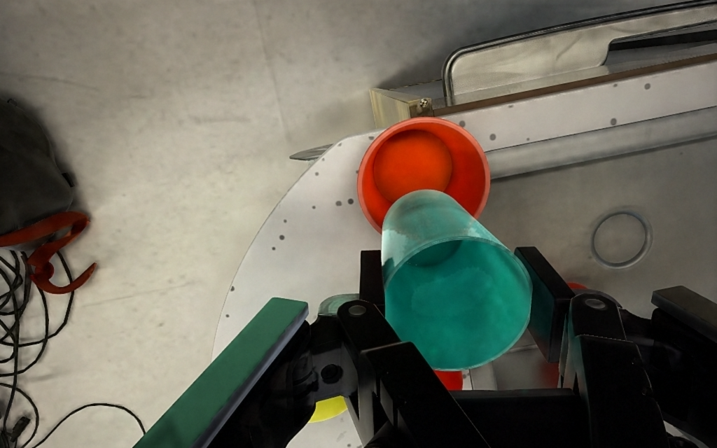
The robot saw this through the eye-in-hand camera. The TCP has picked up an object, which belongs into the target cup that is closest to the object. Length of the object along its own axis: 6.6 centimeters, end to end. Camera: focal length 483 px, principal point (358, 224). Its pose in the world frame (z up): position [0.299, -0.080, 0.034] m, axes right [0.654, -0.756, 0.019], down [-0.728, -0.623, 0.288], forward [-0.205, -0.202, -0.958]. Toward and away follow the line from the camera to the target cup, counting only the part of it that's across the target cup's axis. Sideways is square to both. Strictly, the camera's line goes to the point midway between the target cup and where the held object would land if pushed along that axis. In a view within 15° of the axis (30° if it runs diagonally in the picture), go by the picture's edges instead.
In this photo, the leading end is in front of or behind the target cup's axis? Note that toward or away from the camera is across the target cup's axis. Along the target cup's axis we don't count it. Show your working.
Leading end at (423, 228), target cup at (423, 185)
Gap along the axis ≈ 4.4 mm
Pushed straight in, it lands at (422, 225)
Its miss has a component of 34.3 px away from the viewer
Scale that way ≈ 2.16 px/mm
Offset = 34.3 / 2.16 = 15.9 mm
Final answer: behind
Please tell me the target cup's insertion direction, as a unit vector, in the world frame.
[0.00, 0.00, -1.00]
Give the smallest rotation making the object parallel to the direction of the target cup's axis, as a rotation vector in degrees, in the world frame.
[-4, 3, 0]
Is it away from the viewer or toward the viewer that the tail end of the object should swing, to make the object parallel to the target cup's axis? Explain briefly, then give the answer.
Leading end at (423, 228)
50 mm back along its center line: (446, 283)
If it were straight, that would be at (445, 272)
The difference has a component of 10.2 px away from the viewer
At about 2.69 px/mm, that's 10.2 / 2.69 = 3.8 mm
Its tail end leans asin(3.8 / 50) = 4° that way, so its leading end points toward the viewer
Final answer: toward
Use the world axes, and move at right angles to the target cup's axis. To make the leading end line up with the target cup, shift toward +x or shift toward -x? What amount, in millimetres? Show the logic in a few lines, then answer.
Move to the right ≈ 9.5 mm, along [0.95, -0.31, 0.00]
Move away from the viewer ≈ -15.9 mm, along [-0.31, -0.95, 0.00]
x: 9.5 × 0.95 + -15.9 × -0.31 = 14.0 mm
Final answer: +x, 14.0 mm
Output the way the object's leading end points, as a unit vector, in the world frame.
[0.06, 0.06, -1.00]
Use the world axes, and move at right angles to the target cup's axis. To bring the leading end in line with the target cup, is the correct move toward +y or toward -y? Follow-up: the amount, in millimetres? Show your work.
Move to the right ≈ 9.5 mm, along [0.95, -0.31, 0.00]
Move away from the viewer ≈ -15.9 mm, along [-0.31, -0.95, 0.00]
y: 9.5 × -0.31 + -15.9 × -0.95 = 12.2 mm
Final answer: +y, 12.2 mm
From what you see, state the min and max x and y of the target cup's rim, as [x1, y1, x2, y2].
[362, 122, 485, 243]
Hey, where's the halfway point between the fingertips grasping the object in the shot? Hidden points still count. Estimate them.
(445, 266)
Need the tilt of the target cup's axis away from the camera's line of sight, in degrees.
15°
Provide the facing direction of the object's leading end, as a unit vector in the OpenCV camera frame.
[-0.03, -0.37, 0.93]
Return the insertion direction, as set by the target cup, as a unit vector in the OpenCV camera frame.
[-0.02, -0.29, 0.96]
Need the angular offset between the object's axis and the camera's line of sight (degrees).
24°
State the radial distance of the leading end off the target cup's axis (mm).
18.5 mm
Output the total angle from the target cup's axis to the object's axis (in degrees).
5°
